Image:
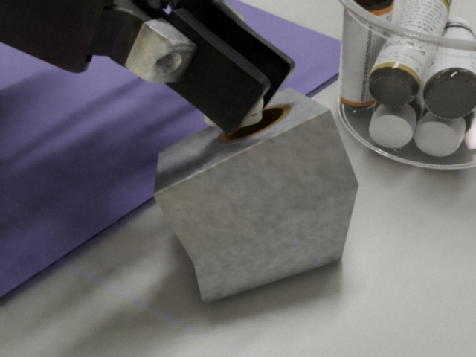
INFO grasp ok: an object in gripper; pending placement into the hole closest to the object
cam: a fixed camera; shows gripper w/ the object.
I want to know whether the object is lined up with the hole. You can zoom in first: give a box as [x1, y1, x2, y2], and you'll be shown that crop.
[200, 70, 360, 230]
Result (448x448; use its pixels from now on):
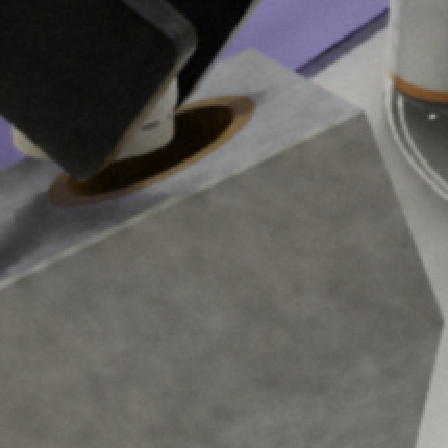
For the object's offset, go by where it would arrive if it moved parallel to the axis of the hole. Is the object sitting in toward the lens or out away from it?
in
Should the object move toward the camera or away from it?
away
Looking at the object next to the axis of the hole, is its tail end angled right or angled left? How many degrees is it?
Right, 21°
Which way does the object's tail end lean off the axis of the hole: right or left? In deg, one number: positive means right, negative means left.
21
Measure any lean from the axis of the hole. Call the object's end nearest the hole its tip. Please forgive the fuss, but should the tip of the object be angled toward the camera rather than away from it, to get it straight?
Yes
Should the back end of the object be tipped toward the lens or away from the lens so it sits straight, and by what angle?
Away from the lens, 4°
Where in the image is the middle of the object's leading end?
(93, 137)
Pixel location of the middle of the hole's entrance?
(149, 149)
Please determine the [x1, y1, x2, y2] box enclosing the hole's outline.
[66, 105, 234, 195]
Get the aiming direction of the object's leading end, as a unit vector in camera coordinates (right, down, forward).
[0.05, 0.91, 0.42]
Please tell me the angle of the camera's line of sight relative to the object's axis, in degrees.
73°
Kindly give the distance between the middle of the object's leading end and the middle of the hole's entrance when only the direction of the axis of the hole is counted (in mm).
5.5 mm
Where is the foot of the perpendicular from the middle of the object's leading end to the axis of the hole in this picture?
(132, 112)
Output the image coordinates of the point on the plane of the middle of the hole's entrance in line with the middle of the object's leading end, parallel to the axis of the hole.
(111, 174)
